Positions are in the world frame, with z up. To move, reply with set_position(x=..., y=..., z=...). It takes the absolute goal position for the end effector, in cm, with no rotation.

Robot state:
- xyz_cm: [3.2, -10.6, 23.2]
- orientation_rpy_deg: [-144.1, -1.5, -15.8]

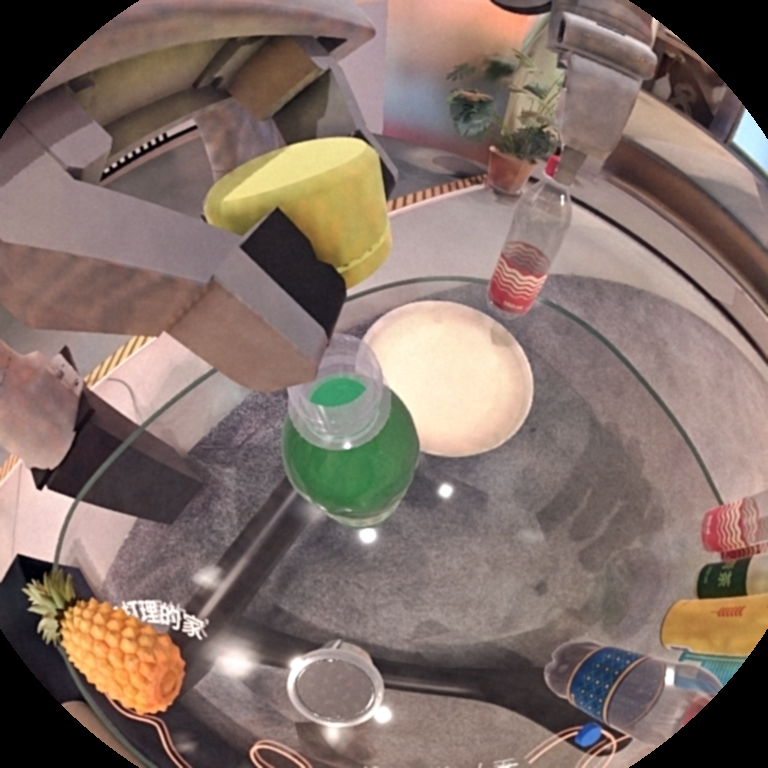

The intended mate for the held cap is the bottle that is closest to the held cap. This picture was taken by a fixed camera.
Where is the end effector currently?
[3.2, -10.6, 23.2]
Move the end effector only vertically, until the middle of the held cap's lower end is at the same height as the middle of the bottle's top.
set_position(x=3.2, y=-10.6, z=19.8)
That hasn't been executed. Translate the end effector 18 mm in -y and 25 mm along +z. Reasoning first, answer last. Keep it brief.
Now at [3.2, -10.6, 23.2]
Move by [0.0, -1.8, 2.5]
x: 3.2 + 0.0 = 3.2
y: -10.6 - 1.8 = -12.4
z: 23.2 + 2.5 = 25.7
Answer: set_position(x=3.2, y=-12.4, z=25.7)
